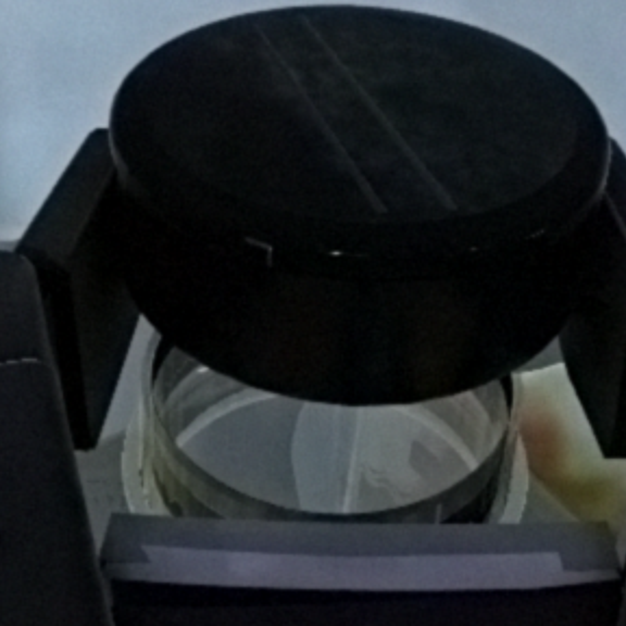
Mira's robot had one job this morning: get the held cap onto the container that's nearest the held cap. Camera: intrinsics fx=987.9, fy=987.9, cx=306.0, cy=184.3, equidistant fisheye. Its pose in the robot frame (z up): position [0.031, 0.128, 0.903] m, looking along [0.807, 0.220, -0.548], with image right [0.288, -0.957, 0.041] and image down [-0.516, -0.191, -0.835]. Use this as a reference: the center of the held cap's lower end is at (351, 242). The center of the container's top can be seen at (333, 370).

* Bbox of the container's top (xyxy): [139, 253, 525, 524]
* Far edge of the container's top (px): (343, 253)
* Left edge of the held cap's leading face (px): (125, 224)
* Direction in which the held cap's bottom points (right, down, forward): [-0.04, 0.84, 0.55]
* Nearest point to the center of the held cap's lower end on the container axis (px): (342, 263)
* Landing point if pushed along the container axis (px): (342, 348)
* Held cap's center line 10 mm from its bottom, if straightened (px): (357, 171)
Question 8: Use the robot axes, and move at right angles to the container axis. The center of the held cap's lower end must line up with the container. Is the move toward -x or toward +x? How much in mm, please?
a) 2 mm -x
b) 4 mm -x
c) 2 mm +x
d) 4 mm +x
b
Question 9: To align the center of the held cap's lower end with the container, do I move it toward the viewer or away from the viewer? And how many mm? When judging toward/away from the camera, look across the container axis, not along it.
4 mm toward
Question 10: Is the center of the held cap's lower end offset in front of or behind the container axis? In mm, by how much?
4 mm behind
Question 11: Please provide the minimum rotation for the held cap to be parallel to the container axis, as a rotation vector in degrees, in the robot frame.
[0, 0, 0]
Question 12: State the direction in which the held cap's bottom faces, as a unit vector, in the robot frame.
[0.00, 0.00, -1.00]
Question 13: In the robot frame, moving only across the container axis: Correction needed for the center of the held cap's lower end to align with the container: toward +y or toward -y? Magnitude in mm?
0 mm
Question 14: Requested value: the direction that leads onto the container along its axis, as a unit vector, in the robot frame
[0.00, 0.00, -1.00]
